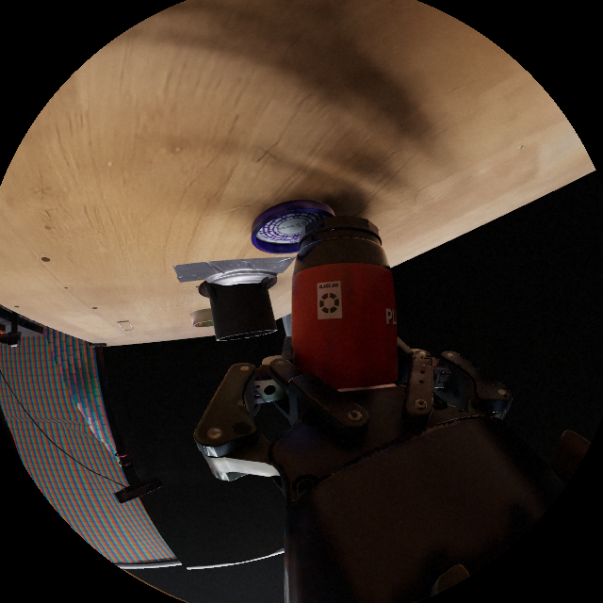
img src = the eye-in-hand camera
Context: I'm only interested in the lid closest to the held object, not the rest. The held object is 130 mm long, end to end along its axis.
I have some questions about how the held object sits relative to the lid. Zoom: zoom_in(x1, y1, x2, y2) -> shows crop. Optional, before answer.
zoom_in(190, 120, 480, 410)
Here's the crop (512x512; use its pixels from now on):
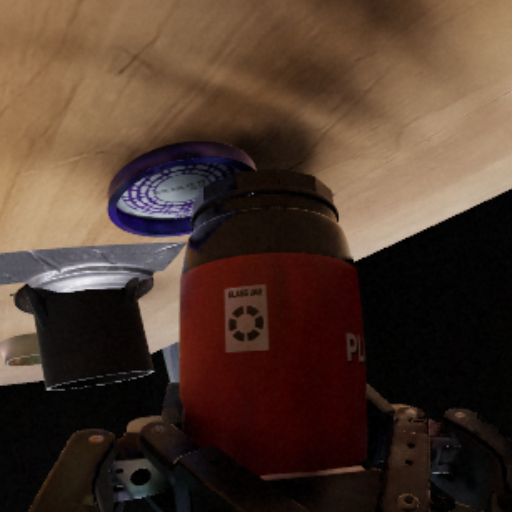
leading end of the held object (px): (262, 202)
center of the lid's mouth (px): (185, 202)
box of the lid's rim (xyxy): [116, 162, 252, 233]
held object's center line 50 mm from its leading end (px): (270, 317)
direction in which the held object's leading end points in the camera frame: [-0.01, -0.99, 0.17]
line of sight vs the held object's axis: 64 degrees
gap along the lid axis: 7.0 mm
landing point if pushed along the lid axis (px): (258, 189)
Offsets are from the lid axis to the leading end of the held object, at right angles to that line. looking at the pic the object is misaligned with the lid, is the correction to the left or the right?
to the left
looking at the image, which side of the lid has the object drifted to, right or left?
right
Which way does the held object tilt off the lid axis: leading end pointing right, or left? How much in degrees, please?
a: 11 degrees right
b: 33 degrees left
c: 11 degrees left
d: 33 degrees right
a
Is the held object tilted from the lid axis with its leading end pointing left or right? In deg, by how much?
right, 11 degrees
